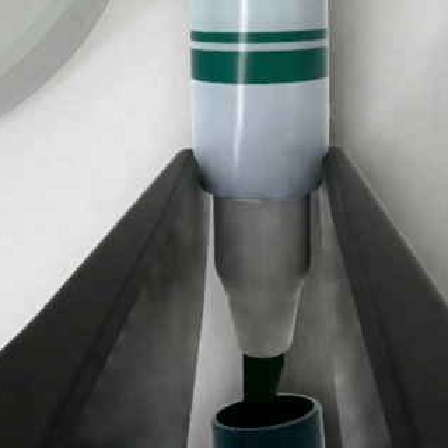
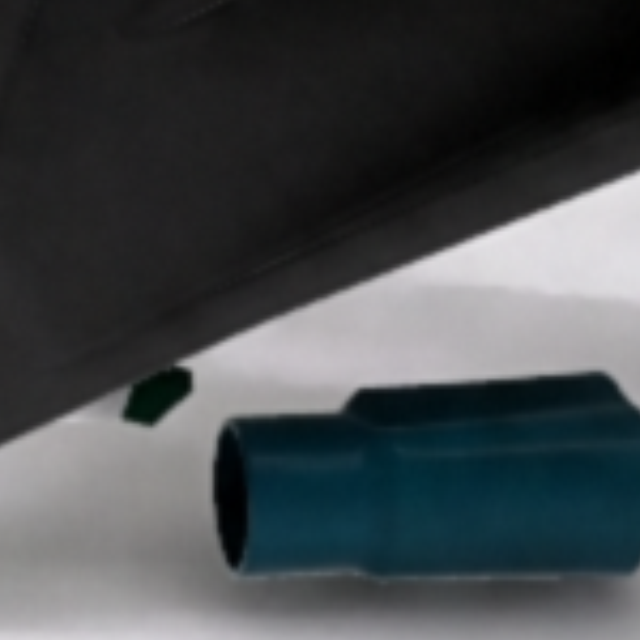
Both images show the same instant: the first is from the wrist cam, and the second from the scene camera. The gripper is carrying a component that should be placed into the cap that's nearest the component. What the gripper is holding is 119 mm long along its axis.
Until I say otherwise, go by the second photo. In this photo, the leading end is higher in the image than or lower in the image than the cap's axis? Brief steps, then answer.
Leading end at (187, 394), cap at (230, 498)
Gap along the axis ≈ 3.8 mm
Pushed straight in, it lands at (231, 392)
Its miss has a component of 105.2 px toward the top of the picture
Scale that way ≈ 11.74 px/mm
Offset = 105.2 / 11.74 = 9.0 mm
So: Higher
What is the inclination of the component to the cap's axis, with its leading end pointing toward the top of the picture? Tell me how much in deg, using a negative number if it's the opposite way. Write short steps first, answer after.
Leading end at (187, 394)
10 mm back along its center line: (72, 366)
If it were straight, that would be at (69, 399)
The difference has a component of 33.6 px toward the top of the picture
At about 11.99 px/mm, that's 33.6 / 11.99 = 2.8 mm
Its tail end leans asin(2.8 / 10) = 16° that way, so its leading end points toward the bottom of the picture
So: -16
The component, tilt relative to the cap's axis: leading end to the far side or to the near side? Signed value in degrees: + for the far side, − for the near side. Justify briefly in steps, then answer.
If it were straight, the component would be seen about 78° from end-on
It's seen about 80° from end-on
Its tail end leans 80 - 78 = 2° to the far side, so its leading end points to the near side
So: -2
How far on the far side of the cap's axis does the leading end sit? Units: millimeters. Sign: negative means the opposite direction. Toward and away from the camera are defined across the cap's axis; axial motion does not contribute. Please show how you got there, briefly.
The second photo: leading end at (187, 394), cap at (230, 498)
The first photo: leading end at (261, 395), cap at (265, 410)
Let g be the gap along the axis, d the offset away from the second photo's camera, and s the offset downward in the second photo
s ≈ -9.0 mm
In the second photo it looks 3.2 mm out along the axis: 0.97 g + 0.23 d + 0.01 s = 3.2
In the first photo it looks -0.2 mm across the axis (right is positive): 0.98 d - 0.2 s = -0.2
Solving: g = 3.9 mm, d = -2.0 mm
So: -2.0
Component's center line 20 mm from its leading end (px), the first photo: (259, 211)
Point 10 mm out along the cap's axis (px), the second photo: (115, 504)
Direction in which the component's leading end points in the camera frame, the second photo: [0.96, 0.23, 0.12]
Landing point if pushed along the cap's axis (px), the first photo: (265, 436)
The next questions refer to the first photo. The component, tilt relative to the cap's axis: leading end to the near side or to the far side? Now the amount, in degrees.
16 degrees to the far side
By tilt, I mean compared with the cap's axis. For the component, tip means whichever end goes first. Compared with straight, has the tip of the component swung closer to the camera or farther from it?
farther
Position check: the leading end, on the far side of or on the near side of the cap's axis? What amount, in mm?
9.2 mm to the near side
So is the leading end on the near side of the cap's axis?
Yes
